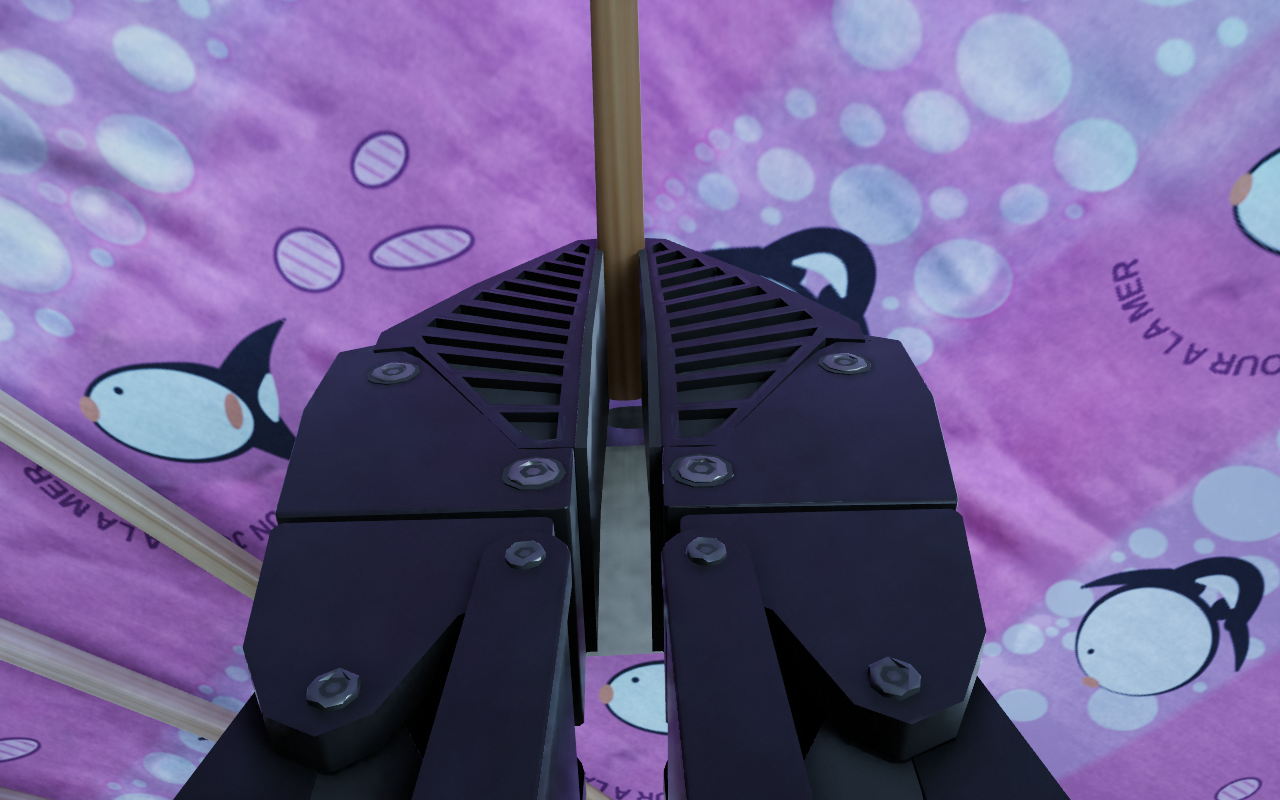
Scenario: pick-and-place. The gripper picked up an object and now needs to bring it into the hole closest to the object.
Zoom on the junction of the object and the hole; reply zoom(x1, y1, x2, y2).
zoom(510, 260, 720, 470)
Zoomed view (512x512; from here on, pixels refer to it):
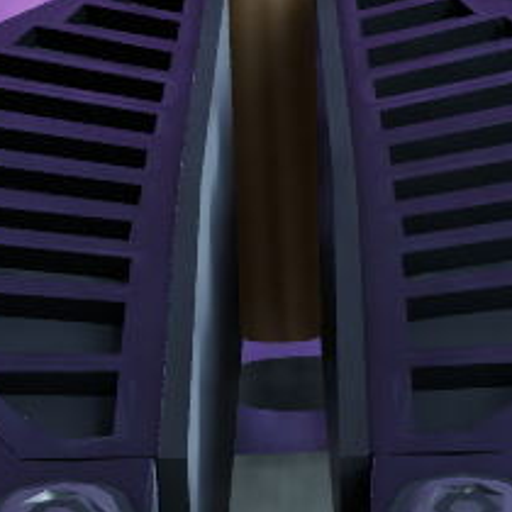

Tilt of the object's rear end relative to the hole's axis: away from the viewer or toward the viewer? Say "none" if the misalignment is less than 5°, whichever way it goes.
none

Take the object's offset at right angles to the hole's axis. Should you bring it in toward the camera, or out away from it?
In toward the camera

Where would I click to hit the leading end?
[281, 333]

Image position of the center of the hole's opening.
[308, 383]

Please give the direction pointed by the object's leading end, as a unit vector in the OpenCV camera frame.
[0.02, 0.90, 0.44]

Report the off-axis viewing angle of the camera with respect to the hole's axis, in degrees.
62

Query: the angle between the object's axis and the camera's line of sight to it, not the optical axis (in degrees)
64

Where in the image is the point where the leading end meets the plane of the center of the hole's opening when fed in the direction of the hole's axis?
[282, 372]

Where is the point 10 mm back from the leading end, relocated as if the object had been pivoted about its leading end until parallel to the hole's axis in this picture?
[276, 199]
